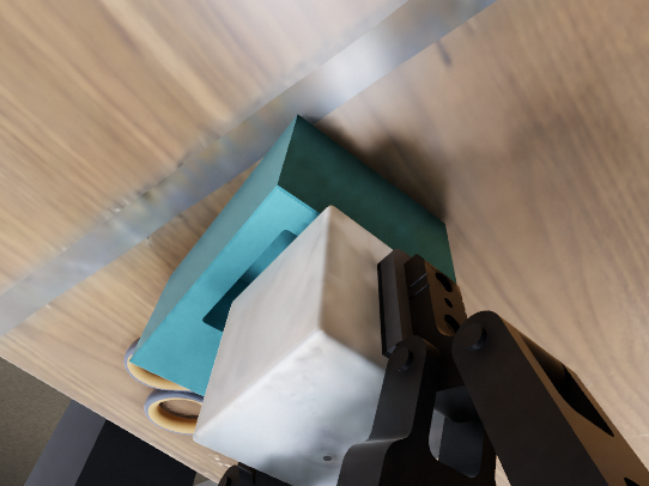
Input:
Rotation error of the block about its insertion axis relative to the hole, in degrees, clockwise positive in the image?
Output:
+2

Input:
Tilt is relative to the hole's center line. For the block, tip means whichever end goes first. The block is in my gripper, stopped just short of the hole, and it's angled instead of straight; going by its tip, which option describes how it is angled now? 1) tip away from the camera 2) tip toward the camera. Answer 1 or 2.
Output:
1

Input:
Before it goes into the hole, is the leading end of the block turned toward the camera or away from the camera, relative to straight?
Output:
away

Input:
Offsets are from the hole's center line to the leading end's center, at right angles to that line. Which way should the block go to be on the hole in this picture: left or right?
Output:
left

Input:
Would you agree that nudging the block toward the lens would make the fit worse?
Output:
Yes

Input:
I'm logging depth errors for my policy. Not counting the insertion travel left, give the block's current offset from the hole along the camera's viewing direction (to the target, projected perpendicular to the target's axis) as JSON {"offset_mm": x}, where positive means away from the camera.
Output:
{"offset_mm": -18.6}

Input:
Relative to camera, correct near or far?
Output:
Far
